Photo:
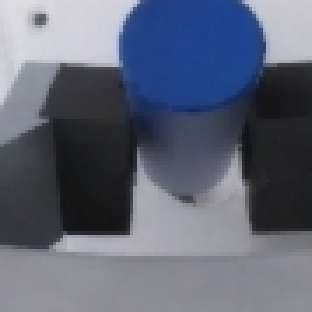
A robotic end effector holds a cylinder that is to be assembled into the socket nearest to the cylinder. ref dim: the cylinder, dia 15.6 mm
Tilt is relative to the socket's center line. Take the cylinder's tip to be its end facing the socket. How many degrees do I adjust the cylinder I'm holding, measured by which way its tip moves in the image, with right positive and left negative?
9°
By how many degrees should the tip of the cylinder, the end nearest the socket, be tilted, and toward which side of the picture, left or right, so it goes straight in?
9° to the right
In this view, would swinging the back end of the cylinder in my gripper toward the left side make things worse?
No
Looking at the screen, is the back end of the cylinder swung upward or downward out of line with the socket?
upward
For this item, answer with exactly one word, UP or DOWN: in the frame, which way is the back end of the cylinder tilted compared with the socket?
UP
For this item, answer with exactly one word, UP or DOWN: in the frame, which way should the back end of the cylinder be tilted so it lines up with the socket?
DOWN
